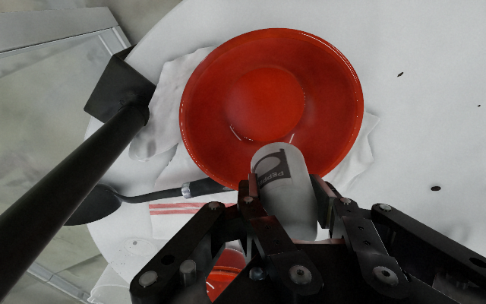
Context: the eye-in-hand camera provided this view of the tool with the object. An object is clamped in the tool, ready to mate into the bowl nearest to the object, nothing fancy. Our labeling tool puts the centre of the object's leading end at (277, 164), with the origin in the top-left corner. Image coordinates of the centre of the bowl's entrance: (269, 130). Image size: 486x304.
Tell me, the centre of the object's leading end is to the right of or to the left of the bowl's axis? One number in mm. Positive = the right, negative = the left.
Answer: 0.5

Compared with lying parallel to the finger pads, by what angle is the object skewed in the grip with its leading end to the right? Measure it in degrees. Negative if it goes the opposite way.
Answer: 0

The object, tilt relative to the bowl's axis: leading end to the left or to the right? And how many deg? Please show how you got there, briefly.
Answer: Leading end at (277, 164)
50 mm back along its center line: (287, 210)
If it were straight, that would be at (286, 211)
The difference has a component of 1.0 px to the right
At about 1.56 px/mm, that's 1.0 / 1.56 = 0.6 mm
Its back end leans asin(0.6 / 50) = 1° that way, so its leading end points to the left
Final answer: 1° left

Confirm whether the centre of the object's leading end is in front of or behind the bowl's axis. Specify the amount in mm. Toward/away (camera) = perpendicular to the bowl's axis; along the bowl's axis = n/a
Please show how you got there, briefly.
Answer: Leading end at (277, 164), bowl at (269, 130)
Gap along the axis ≈ 30.2 mm
Pushed straight in, it lands at (273, 145)
Its miss has a component of 15.0 px away from the viewer
Scale that way ≈ 0.92 px/mm
Offset = 15.0 / 0.92 = 16.3 mm
Final answer: 16.3 mm behind

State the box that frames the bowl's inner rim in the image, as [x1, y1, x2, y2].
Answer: [185, 37, 357, 191]

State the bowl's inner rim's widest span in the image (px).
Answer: 173

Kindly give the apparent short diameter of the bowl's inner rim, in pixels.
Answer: 152

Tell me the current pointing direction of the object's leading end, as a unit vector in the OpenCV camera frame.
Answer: [0.00, -0.55, 0.84]

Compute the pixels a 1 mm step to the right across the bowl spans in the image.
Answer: 1.1

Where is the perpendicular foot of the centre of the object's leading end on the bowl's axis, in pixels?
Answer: (273, 149)

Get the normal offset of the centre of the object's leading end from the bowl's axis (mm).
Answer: 16.2
